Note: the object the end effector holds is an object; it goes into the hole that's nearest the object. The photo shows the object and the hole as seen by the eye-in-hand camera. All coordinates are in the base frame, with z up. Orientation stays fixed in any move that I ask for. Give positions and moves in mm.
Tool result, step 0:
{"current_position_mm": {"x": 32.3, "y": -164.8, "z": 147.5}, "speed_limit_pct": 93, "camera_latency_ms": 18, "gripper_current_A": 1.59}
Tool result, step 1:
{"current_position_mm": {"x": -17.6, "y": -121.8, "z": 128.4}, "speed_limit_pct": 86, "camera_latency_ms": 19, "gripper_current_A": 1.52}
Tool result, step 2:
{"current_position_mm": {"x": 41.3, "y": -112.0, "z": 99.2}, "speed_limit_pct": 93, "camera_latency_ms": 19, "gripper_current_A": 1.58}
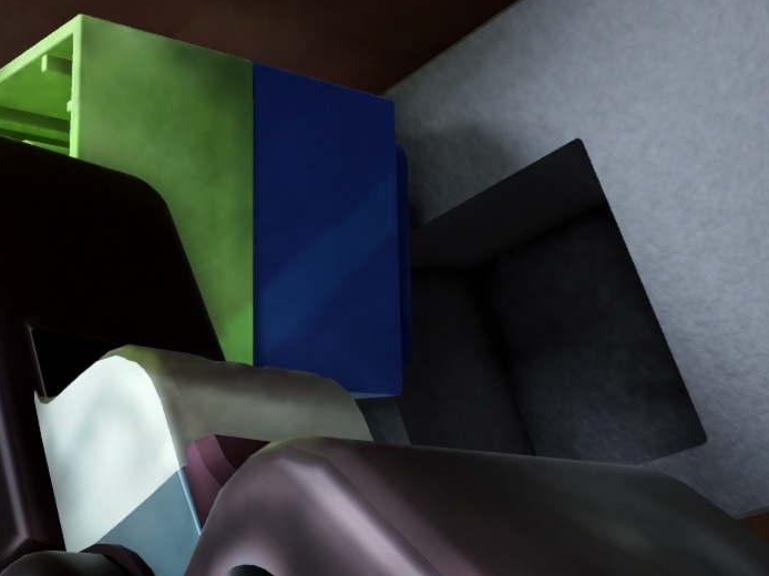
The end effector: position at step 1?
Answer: {"x": -17.6, "y": -121.8, "z": 128.4}

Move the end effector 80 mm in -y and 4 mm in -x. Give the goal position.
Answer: {"x": 37.3, "y": -192.0, "z": 99.2}

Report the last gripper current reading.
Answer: 1.58 A
